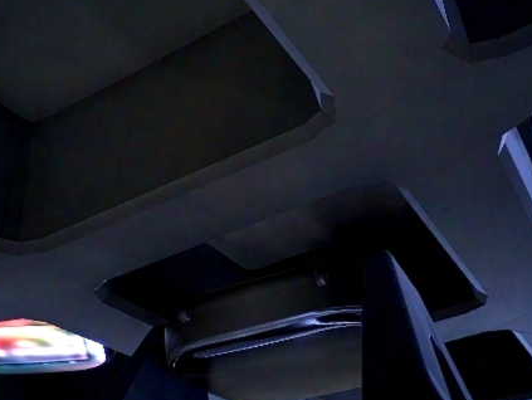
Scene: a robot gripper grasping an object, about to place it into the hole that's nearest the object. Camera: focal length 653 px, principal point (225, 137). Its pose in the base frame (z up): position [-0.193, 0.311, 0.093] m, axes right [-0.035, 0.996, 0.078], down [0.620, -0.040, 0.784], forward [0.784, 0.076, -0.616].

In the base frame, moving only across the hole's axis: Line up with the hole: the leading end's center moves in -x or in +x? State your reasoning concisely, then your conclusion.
Move right ≈ 3.0 mm, along [-0.19, 0.98, 0.00]
Move away from the camera ≈ 3.7 mm, along [0.98, 0.19, 0.00]
x: 3.0 × -0.19 + 3.7 × 0.98 = 3.1 mm
Answer: +x

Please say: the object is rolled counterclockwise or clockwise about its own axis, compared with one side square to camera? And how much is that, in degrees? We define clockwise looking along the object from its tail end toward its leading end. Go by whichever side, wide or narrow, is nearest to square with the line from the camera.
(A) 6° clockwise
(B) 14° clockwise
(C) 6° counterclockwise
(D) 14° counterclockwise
D

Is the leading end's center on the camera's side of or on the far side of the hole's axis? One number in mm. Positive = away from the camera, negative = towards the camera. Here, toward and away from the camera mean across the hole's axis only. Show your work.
Leading end at (291, 308), hole at (305, 298)
Gap along the axis ≈ 3.2 mm
Pushed straight in, it lands at (289, 293)
Its miss has a component of 7.5 px towards the camera
Scale that way ≈ 2.06 px/mm
Offset = 7.5 / 2.06 = 3.6 mm
Answer: -3.6

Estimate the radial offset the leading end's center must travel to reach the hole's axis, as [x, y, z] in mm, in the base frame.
[3.0, 3.7, 0.0]

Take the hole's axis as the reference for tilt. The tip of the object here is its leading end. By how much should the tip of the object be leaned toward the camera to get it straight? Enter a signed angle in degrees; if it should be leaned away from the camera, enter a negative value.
-4°

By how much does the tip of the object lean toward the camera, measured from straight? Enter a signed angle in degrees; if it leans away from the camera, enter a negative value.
4°

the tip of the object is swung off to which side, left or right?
left

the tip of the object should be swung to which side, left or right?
right

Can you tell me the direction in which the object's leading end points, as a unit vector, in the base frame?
[-0.06, -0.04, -1.00]

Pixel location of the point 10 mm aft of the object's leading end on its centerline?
(301, 359)

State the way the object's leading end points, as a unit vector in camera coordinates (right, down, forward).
[-0.12, -0.82, 0.56]

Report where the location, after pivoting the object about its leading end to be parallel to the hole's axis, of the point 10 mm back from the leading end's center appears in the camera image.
(299, 358)
